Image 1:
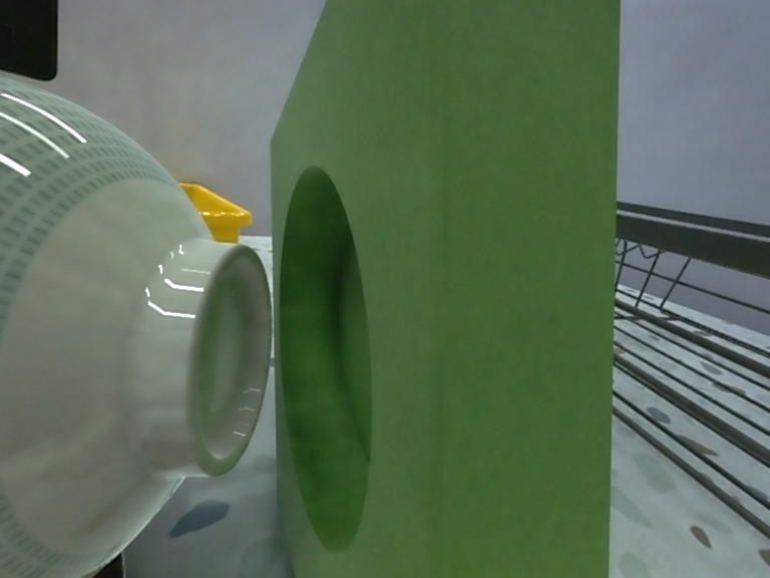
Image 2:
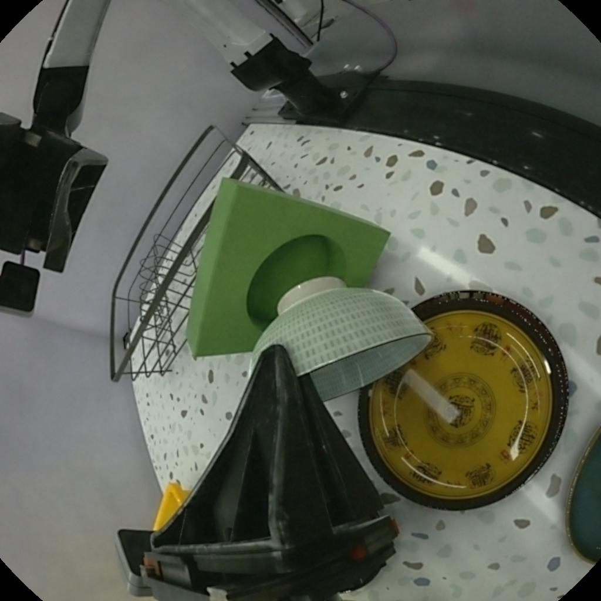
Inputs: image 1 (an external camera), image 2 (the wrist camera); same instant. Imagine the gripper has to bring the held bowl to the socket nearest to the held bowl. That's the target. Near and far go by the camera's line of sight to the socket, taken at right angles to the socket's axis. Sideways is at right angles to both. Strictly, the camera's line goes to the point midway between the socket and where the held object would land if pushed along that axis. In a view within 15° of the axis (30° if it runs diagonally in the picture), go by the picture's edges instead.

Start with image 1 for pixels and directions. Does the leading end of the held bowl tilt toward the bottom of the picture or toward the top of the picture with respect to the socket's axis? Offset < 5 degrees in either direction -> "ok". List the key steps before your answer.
Leading end at [243, 354]
30 mm back along its center line: [102, 348]
If it were straight, that would be at [70, 369]
The difference has a component of 19.6 px toward the top of the picture
At about 5.08 px/mm, that's 19.6 / 5.08 = 3.9 mm
Its back end leans asin(3.9 / 30) = 7° that way, so its leading end points toward the bottom of the picture
Answer: down

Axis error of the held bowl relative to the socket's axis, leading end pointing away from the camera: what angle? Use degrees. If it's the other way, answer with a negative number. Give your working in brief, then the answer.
If it were straight, the held bowl would be seen about 87° from end-on
It's seen about 108° from end-on
Its back end leans 108 - 87 = 21° further from the camera, so its leading end points nearer to the camera
Answer: -21
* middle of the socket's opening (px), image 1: [305, 348]
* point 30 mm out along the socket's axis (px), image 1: [156, 361]
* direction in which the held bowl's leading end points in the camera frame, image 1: [1.00, 0.05, 0.04]
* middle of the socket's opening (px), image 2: [300, 289]
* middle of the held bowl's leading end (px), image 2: [312, 299]
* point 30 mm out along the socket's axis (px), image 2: [326, 314]
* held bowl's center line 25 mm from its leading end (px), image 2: [325, 332]
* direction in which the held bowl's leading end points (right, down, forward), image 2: [-0.31, -0.82, 0.48]
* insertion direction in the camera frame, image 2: [-0.53, -0.55, 0.65]
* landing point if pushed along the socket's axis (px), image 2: [301, 288]
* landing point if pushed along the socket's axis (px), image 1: [306, 348]
